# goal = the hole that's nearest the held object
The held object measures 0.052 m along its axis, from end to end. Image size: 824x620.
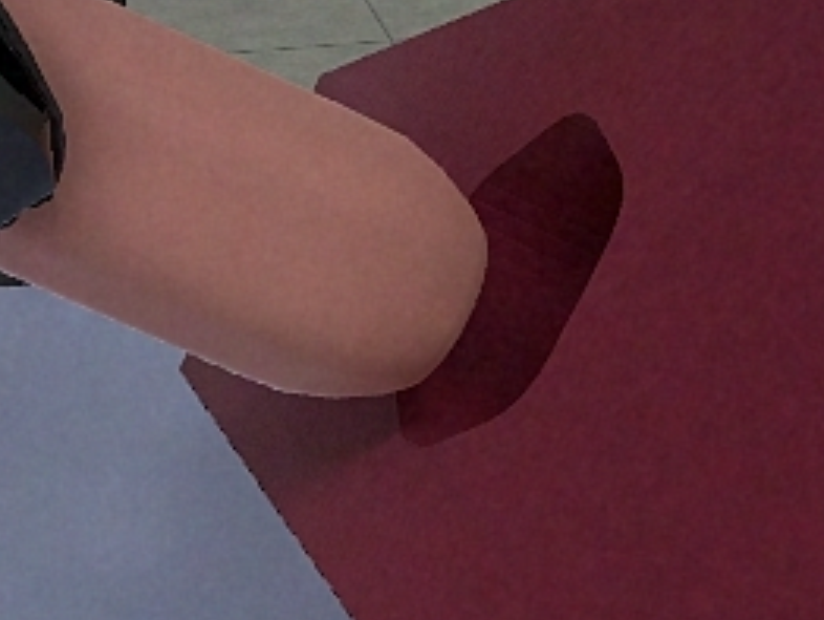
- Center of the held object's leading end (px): (437, 307)
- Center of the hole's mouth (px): (491, 281)
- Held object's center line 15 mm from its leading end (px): (253, 226)
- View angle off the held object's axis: 69°
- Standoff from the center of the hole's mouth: 1.8 mm
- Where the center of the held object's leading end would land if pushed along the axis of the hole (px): (459, 318)

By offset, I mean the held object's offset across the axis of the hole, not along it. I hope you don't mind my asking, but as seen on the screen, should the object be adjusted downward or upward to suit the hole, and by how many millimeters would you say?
Upward, 3.4 mm

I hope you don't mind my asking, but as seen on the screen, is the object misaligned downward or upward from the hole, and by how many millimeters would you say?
Downward, 3.4 mm

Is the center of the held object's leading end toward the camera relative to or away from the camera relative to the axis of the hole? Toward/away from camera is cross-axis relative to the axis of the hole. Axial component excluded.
Away

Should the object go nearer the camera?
Yes

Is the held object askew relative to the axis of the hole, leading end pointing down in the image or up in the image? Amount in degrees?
Up, 1°
